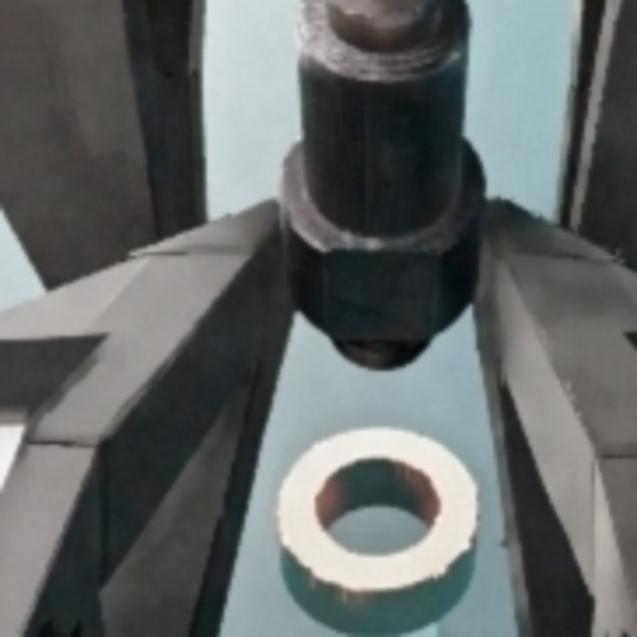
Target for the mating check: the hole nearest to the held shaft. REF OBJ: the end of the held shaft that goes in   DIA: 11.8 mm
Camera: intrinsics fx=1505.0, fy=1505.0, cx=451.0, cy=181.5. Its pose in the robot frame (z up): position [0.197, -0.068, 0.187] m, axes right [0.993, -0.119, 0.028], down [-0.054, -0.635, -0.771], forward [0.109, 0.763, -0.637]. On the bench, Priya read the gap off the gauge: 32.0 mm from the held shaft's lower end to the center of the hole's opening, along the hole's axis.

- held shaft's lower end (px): (380, 331)
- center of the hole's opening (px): (378, 505)
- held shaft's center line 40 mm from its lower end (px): (381, 82)
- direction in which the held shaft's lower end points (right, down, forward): [-0.04, 0.63, 0.77]
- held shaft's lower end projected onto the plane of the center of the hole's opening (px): (380, 515)
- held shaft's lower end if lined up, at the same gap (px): (377, 321)
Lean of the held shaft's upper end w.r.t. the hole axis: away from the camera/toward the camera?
toward
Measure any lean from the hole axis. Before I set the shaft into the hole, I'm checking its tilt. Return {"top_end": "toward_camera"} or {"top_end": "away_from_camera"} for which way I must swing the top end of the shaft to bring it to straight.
{"top_end": "away_from_camera"}
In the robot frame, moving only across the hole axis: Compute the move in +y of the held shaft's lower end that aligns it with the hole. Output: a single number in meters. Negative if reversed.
0.002
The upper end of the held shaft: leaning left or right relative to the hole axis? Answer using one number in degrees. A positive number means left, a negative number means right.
0
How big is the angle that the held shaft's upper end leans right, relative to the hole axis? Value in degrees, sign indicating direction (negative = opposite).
0
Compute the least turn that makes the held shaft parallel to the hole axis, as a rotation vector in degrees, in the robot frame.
[-11, 1, 0]
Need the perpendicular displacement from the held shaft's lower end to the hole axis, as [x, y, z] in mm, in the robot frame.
[-0.2, 1.6, 0.0]
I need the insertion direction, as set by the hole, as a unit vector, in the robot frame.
[0.00, 0.00, -1.00]
